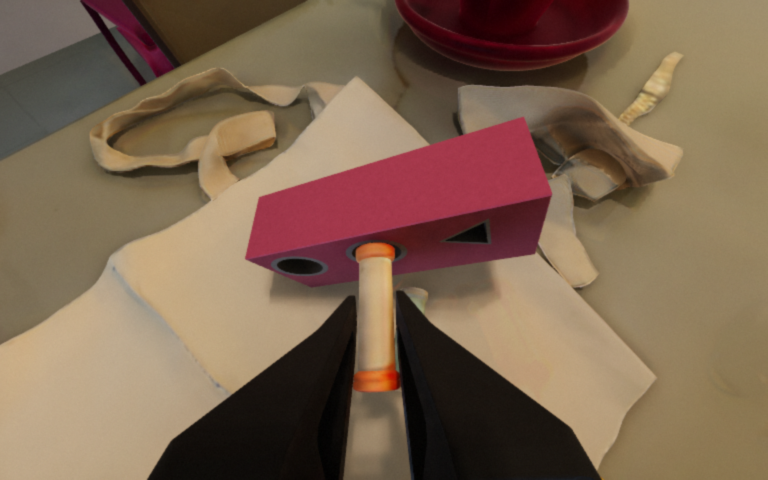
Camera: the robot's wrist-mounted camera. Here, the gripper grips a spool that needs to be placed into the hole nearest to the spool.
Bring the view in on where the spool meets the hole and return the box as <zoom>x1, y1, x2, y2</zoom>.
<zoom>250, 170, 490, 410</zoom>
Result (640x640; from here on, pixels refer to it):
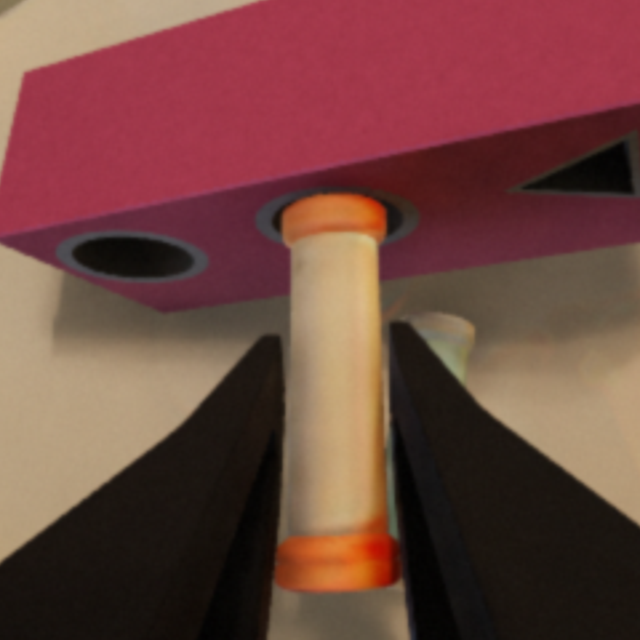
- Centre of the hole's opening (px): (337, 222)
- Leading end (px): (333, 210)
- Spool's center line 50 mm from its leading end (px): (338, 523)
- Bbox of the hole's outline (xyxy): [271, 193, 402, 246]
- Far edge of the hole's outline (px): (337, 246)

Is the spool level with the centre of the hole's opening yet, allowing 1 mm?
Yes
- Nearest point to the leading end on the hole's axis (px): (337, 223)
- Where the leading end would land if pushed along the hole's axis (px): (333, 208)

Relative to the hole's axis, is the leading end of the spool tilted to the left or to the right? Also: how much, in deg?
0°

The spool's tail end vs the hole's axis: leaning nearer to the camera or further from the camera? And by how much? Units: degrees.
Further, 2°

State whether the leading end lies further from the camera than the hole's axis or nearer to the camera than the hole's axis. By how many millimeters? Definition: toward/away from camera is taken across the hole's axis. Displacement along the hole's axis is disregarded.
Nearer, 6 mm
